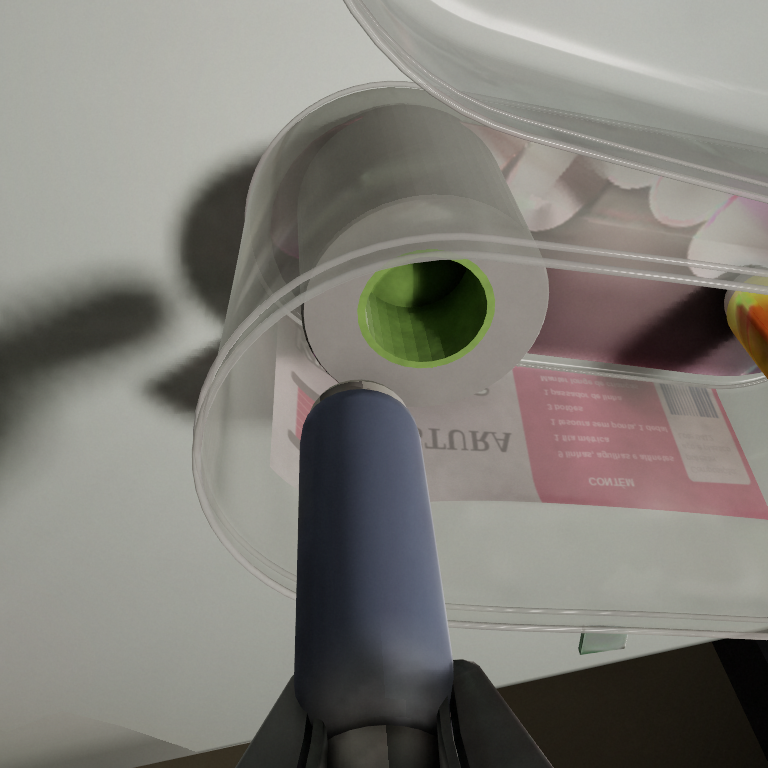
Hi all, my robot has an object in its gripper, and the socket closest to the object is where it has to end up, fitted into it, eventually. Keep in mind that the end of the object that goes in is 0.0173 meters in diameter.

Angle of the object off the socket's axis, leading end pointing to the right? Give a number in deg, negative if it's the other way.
0
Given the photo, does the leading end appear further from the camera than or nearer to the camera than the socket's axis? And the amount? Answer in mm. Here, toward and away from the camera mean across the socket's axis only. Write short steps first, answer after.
Leading end at [358, 419], socket at [426, 311]
Gap along the axis ≈ 21.9 mm
Pushed straight in, it lands at [349, 334]
Its miss has a component of 9.2 px further from the camera
Scale that way ≈ 5.07 px/mm
Offset = 9.2 / 5.07 = 1.8 mm
Final answer: Further, 1.8 mm
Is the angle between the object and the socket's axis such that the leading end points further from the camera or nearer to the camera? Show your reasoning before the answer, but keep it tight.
If it were straight, the object would be seen about 40° from end-on
It's seen about 37° from end-on
Its tail end leans 40 - 37 = 3° nearer to the camera, so its leading end points further from the camera
Final answer: Further
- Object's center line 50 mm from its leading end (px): [386, 722]
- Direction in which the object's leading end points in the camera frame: [-0.08, -0.56, 0.82]
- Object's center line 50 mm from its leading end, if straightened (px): [394, 737]
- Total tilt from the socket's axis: 3°
